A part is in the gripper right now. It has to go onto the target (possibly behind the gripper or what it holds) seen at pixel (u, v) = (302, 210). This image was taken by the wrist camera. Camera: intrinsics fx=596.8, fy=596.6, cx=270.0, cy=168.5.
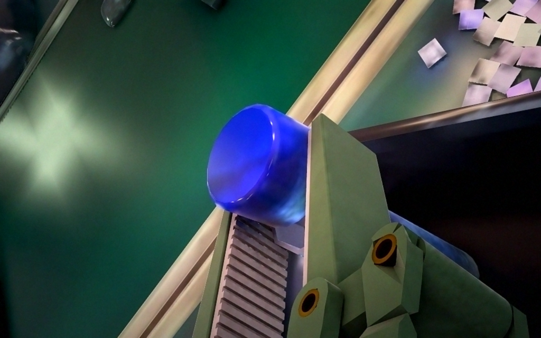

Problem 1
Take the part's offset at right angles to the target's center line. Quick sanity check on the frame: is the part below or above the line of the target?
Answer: Above
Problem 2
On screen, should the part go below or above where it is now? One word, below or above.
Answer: below
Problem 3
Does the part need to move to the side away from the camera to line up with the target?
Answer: No
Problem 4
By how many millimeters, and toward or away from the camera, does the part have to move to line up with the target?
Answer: 8 mm toward the camera.
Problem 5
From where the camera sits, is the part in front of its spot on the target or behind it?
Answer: behind
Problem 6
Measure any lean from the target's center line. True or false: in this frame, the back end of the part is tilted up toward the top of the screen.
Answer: False
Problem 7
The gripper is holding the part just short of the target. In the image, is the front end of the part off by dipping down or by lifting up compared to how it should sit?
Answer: up
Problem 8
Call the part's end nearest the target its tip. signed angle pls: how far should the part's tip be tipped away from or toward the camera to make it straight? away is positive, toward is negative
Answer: +5.5°
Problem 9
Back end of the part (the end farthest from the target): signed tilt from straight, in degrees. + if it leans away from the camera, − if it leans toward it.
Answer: 5.5°
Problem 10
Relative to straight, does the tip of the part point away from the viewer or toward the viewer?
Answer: toward
